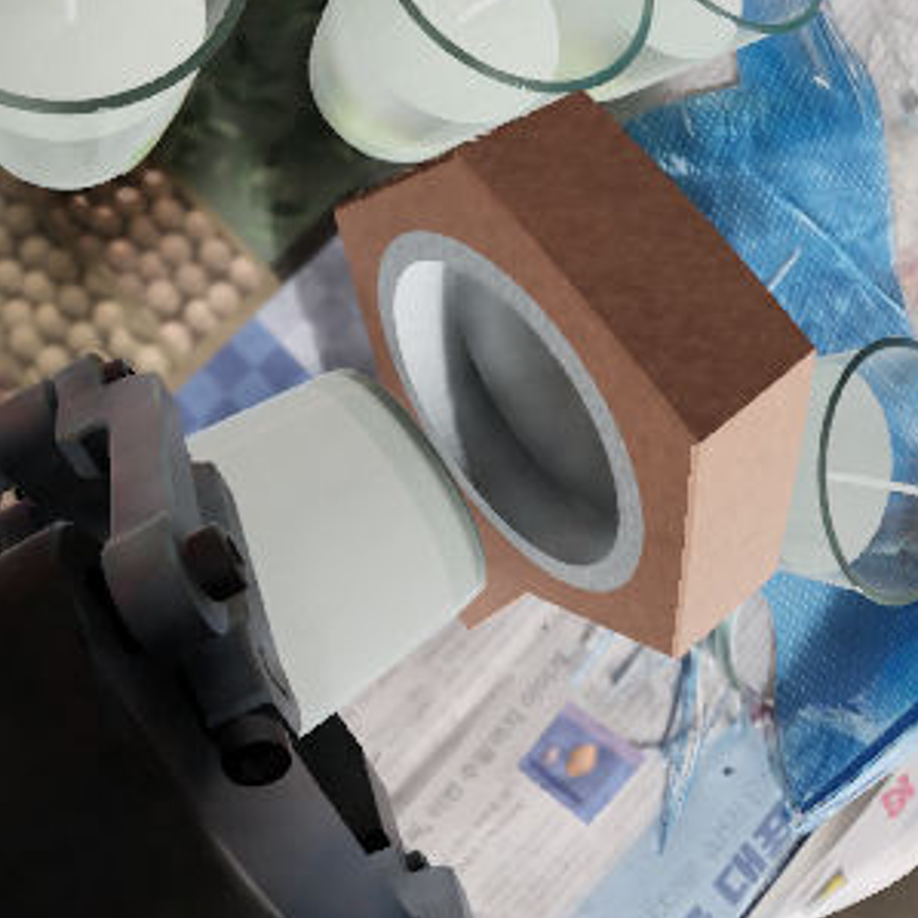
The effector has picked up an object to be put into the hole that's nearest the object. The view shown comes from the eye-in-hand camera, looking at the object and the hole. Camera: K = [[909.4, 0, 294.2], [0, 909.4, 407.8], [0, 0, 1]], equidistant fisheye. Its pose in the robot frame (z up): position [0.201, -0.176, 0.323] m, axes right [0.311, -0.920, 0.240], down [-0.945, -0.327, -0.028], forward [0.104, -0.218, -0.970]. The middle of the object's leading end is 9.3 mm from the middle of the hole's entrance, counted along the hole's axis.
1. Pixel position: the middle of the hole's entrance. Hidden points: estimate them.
(497, 419)
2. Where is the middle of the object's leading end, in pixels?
(410, 480)
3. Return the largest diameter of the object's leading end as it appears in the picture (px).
263 px
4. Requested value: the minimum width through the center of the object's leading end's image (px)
74 px
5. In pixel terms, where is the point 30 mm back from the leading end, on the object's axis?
(284, 559)
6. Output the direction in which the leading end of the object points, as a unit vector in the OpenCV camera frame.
[0.84, -0.50, 0.21]
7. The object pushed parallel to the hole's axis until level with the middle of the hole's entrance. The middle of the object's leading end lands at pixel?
(447, 456)
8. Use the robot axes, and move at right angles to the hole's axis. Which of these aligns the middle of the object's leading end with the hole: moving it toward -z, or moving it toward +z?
+z
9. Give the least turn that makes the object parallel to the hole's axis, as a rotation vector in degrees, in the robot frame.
[0, 1, 0]
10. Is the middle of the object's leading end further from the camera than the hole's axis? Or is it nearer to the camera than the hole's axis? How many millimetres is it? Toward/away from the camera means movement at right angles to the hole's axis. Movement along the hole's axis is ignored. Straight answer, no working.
Further, 31.7 mm
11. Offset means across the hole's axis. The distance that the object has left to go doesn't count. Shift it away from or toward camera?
Toward
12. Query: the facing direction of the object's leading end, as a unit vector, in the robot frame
[0.75, -0.66, 0.01]
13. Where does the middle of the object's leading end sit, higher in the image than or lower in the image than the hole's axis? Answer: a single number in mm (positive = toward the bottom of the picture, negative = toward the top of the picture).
0.7
